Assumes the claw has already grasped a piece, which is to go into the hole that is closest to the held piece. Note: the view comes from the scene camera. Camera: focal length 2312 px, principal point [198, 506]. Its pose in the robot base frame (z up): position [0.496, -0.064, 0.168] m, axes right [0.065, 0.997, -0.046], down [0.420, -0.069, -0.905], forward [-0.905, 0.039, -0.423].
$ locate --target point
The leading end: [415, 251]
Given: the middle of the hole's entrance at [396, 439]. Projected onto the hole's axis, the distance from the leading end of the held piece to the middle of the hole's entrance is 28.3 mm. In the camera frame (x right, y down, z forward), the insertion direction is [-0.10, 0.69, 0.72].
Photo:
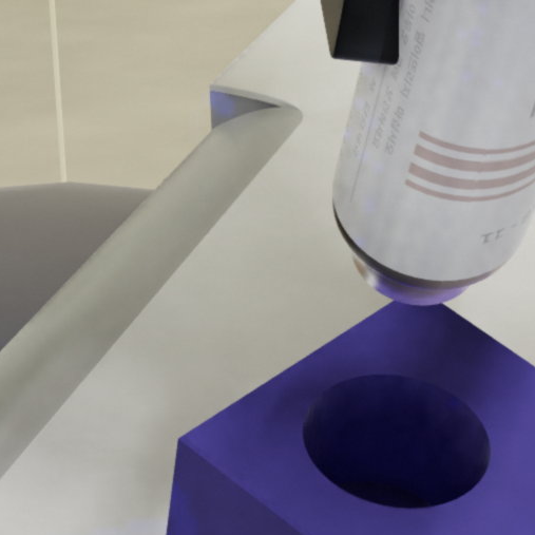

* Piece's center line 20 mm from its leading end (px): [446, 149]
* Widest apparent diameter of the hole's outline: 190 px
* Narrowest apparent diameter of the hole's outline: 130 px
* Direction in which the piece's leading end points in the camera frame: [-0.10, 0.49, 0.87]
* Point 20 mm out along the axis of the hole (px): [421, 325]
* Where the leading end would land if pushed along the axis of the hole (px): [380, 416]
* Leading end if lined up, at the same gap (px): [433, 274]
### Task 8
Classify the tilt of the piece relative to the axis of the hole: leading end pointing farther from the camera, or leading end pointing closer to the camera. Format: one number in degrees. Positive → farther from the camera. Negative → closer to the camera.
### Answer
+14
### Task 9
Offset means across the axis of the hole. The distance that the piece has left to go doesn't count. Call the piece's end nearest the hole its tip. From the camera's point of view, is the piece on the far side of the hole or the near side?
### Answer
The far side
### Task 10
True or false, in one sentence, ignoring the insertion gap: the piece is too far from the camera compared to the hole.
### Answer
True, it is too far from the camera.
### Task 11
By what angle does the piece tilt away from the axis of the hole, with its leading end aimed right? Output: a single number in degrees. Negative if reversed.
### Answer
-3
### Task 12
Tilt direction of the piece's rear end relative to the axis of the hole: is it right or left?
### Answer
Right
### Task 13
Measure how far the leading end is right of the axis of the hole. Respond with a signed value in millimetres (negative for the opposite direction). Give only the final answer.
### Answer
-2.7
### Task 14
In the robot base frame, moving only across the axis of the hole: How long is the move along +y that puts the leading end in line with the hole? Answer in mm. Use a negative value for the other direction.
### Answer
+1.6
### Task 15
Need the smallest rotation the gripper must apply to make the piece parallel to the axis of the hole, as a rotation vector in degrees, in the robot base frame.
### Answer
[0, -14, 2]
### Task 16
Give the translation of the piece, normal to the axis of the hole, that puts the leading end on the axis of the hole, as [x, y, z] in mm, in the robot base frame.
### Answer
[3.8, 1.6, -1.7]
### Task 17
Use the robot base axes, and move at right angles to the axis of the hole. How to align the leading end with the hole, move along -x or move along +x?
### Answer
+x
